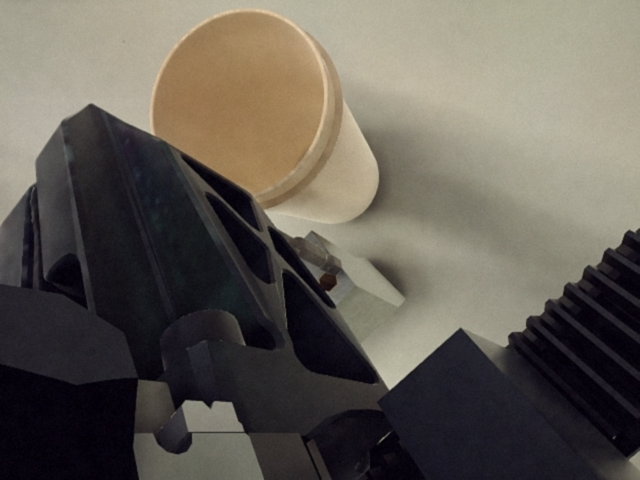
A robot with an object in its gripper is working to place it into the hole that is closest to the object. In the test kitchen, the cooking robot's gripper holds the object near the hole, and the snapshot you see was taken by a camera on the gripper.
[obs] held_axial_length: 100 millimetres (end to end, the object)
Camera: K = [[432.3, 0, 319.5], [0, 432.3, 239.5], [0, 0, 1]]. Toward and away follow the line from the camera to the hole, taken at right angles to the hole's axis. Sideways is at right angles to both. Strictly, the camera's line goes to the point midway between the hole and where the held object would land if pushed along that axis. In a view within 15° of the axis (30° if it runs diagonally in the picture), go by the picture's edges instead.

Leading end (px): (335, 267)
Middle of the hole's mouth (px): (327, 281)
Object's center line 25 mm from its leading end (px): (297, 246)
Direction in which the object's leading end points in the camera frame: [0.53, 0.32, 0.79]
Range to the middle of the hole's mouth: 16.2 cm
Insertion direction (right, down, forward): [0.53, 0.32, 0.79]
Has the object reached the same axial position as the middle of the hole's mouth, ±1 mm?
Yes
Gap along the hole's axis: 0.5 mm
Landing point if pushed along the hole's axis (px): (336, 267)
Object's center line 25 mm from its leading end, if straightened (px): (297, 246)
